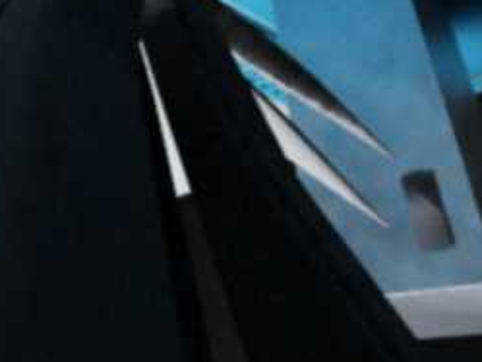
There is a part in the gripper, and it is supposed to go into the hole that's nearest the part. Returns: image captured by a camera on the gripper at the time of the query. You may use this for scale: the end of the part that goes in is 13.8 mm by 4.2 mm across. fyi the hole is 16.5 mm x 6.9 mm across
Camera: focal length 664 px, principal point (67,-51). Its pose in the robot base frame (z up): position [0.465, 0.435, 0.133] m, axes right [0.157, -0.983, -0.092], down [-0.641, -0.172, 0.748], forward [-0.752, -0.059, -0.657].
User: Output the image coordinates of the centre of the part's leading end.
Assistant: (393,192)
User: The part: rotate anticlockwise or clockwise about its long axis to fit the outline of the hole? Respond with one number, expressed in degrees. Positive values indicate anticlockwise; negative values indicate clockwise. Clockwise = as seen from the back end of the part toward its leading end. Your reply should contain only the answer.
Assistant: +17
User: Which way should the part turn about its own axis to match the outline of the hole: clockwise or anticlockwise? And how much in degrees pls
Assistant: anticlockwise, 17 degrees
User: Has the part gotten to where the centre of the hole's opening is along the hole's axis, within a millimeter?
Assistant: no
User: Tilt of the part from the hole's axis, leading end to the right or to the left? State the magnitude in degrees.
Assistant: 0 degrees
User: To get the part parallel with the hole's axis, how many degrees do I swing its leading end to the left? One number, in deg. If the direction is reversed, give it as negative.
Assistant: 0
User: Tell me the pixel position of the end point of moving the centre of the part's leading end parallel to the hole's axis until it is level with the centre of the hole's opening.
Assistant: (418,213)
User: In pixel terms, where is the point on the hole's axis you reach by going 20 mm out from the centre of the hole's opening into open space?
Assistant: (384,174)
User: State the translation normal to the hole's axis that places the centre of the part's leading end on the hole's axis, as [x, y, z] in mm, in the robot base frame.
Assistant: [1.3, -1.0, -0.5]
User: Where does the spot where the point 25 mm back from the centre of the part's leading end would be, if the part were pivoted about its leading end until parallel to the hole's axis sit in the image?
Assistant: (334,144)
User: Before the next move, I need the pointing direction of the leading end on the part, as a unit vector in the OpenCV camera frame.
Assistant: [0.68, 0.53, 0.52]
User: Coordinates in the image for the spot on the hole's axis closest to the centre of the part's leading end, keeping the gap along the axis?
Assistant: (401,188)
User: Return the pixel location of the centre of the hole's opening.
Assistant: (426,209)
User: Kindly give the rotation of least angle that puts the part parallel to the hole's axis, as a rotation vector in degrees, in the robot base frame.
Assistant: [0, 0, 0]
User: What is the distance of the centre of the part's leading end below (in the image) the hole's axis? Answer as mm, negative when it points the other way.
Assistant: 0
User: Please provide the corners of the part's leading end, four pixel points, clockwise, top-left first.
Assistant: (394,158), (398,158), (393,229), (389,228)
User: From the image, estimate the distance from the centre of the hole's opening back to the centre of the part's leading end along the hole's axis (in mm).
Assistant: 12 mm
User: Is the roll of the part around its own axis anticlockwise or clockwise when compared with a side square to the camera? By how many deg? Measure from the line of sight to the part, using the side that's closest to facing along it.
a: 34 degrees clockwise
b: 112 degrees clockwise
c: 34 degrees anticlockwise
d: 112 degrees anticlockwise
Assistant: c
